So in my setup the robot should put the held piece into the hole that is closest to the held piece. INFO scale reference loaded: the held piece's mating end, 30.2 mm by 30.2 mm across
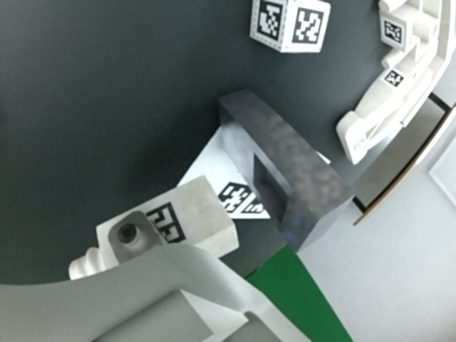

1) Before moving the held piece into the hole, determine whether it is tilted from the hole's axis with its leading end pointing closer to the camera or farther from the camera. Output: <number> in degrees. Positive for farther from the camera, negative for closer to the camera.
-0.5
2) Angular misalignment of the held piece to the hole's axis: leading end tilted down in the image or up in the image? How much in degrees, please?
1.6 deg up
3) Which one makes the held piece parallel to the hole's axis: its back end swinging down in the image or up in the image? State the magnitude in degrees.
1.6 deg up
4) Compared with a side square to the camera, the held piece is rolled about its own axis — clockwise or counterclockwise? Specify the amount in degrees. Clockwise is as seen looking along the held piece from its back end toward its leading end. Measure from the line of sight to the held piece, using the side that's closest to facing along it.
26.3 deg counterclockwise
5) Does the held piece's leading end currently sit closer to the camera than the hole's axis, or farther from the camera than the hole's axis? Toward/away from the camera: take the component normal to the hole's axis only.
Closer
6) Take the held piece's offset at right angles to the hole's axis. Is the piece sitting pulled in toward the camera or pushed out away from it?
Pulled in toward the camera, 8.8 mm.
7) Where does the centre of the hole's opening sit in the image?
[268, 190]
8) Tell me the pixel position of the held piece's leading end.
[222, 212]
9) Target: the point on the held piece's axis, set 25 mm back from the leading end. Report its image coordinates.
[176, 235]
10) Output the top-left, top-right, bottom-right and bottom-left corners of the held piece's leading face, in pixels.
[204, 173], [235, 225], [239, 247], [214, 203]
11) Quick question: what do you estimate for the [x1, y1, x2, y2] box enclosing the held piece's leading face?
[204, 173, 239, 247]
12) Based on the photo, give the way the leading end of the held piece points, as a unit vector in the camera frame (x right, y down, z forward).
[0.88, -0.43, 0.21]
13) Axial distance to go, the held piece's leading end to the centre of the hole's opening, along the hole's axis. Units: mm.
29.1 mm
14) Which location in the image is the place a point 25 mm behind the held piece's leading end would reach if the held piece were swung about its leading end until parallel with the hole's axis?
[175, 234]
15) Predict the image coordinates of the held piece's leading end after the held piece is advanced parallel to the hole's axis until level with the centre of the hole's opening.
[273, 187]
